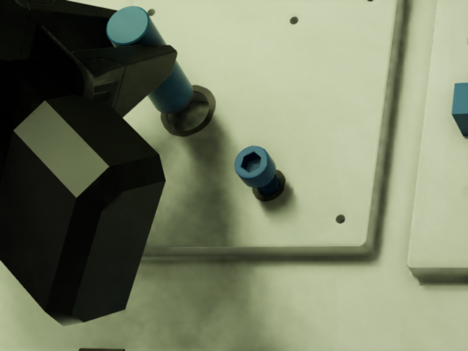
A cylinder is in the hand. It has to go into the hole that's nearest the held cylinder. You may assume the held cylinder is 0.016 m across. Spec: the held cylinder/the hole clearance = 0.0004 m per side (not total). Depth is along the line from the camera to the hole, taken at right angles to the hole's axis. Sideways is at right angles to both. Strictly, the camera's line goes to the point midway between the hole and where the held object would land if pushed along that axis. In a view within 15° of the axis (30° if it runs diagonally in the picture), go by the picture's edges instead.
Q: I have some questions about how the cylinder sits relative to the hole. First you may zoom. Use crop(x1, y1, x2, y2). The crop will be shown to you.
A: crop(80, 0, 260, 180)
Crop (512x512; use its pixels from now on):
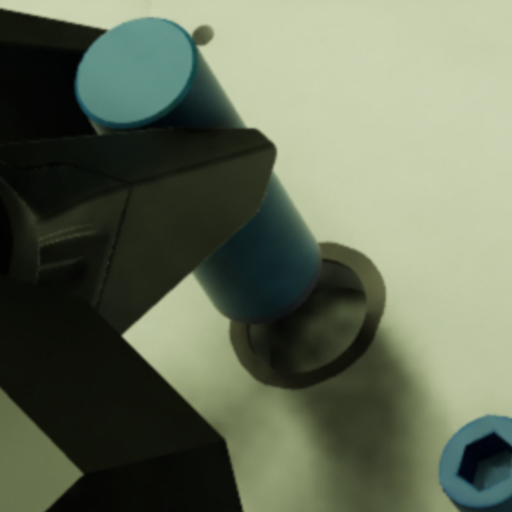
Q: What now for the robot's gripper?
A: Swing the cylinder's top 4 degrees to the left, pivoting on its leading end. Shift the cylinder 0.0008 m to the right and 0.0042 m toward the viewer. Then slide it straight in.
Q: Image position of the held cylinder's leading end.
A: [265, 273]
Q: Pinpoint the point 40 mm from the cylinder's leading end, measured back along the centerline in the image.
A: [160, 110]
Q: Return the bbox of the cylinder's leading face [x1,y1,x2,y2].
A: [207, 220, 322, 326]
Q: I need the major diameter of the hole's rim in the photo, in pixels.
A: 128 px
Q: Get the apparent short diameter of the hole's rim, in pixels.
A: 102 px
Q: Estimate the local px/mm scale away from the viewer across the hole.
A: 6.0
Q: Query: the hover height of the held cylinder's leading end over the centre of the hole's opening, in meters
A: 0.0071 m
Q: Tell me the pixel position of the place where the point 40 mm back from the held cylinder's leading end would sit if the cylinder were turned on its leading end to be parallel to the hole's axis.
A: [140, 117]
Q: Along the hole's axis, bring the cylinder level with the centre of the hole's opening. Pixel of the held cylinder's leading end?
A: [285, 299]
